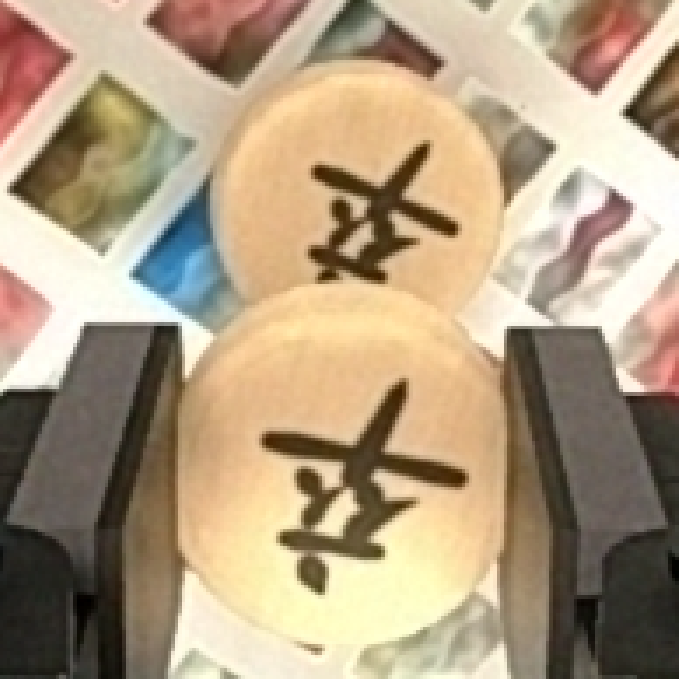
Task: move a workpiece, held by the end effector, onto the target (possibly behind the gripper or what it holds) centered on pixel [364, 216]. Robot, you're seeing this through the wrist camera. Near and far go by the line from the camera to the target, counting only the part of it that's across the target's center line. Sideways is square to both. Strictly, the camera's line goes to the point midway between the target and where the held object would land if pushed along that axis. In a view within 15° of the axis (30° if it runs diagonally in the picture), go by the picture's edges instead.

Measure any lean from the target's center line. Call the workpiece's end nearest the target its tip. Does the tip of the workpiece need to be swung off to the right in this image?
No.

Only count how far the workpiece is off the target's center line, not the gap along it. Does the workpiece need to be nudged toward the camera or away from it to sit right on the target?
Toward it

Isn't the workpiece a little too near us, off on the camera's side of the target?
No

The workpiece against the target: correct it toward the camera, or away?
toward the camera

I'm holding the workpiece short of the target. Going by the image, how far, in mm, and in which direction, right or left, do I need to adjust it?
10.0 mm, right

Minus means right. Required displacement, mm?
-10.0 mm
